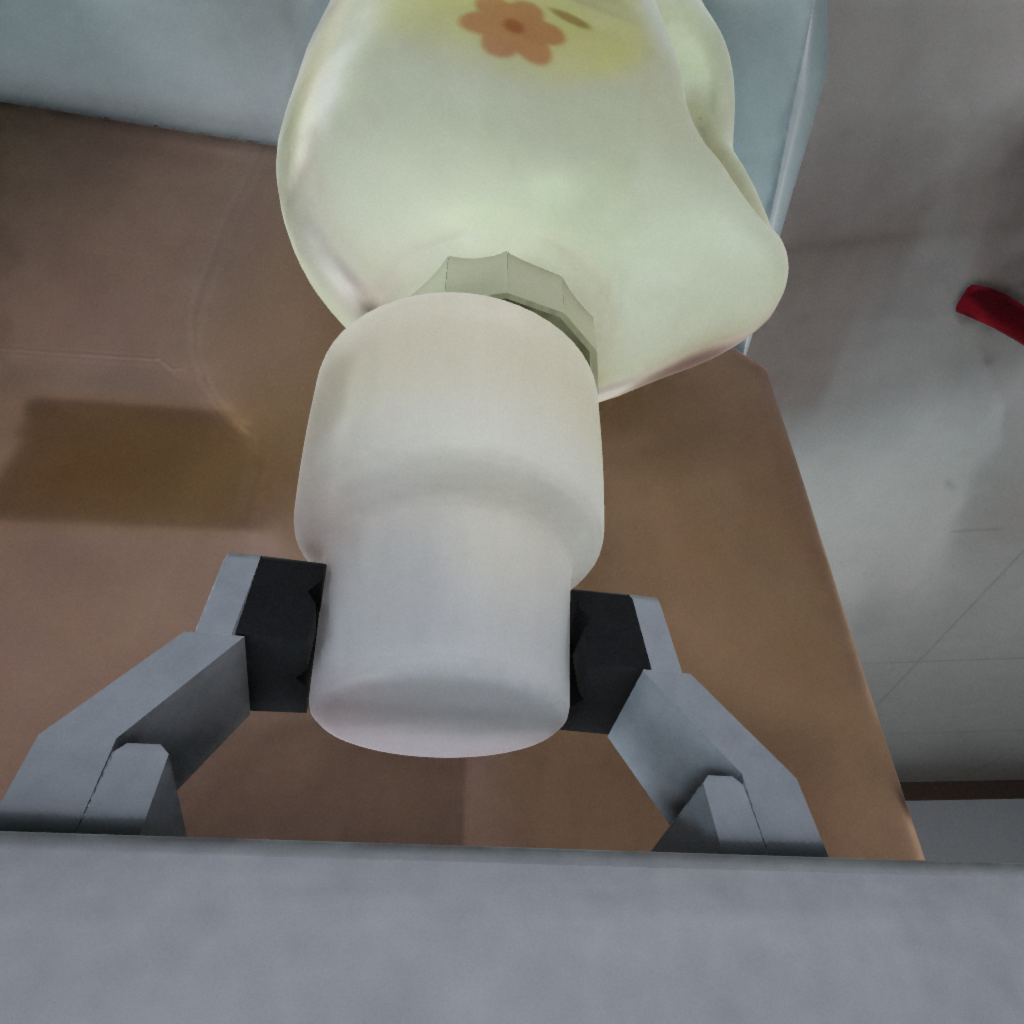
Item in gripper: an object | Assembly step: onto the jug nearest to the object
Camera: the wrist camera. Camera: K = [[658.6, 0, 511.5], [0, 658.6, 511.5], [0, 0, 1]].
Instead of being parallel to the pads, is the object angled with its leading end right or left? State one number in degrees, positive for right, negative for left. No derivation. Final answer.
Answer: 0
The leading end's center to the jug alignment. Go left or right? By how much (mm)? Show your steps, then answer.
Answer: Leading end at (459, 406), jug at (493, 383)
Gap along the axis ≈ 18.5 mm
Pushed straight on, it lands at (463, 347)
Its miss has a component of 31.7 px left
Scale that way ≈ 4.28 px/mm
Offset = 31.7 / 4.28 = 7.4 mm
Final answer: 7.4 mm right
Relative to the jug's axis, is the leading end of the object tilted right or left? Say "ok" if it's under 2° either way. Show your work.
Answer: Leading end at (459, 406)
50 mm back along its center line: (446, 620)
If it were straight, that would be at (444, 622)
The difference has a component of 1.4 px right
At about 6.04 px/mm, that's 1.4 / 6.04 = 0.2 mm
Its tail end leans asin(0.2 / 50) = 0° that way
Final answer: ok
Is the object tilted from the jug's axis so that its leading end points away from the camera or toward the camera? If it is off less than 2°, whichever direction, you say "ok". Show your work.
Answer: Leading end at (459, 406)
50 mm back along its center line: (446, 620)
If it were straight, that would be at (444, 622)
The difference has a component of 2.4 px toward the camera
At about 2.67 px/mm, that's 2.4 / 2.67 = 0.9 mm
Its tail end leans asin(0.9 / 50) = 1° that way, so its leading end points away from the camera
Final answer: ok
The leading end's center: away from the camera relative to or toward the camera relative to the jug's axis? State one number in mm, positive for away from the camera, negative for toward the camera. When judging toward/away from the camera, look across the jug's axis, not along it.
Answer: -10.5
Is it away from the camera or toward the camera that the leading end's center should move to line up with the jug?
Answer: Away
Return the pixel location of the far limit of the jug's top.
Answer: (488, 453)
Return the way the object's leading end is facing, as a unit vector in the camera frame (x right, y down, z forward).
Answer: [0.00, -0.80, 0.59]
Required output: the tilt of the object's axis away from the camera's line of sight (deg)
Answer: 45
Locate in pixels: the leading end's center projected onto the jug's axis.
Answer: (492, 441)
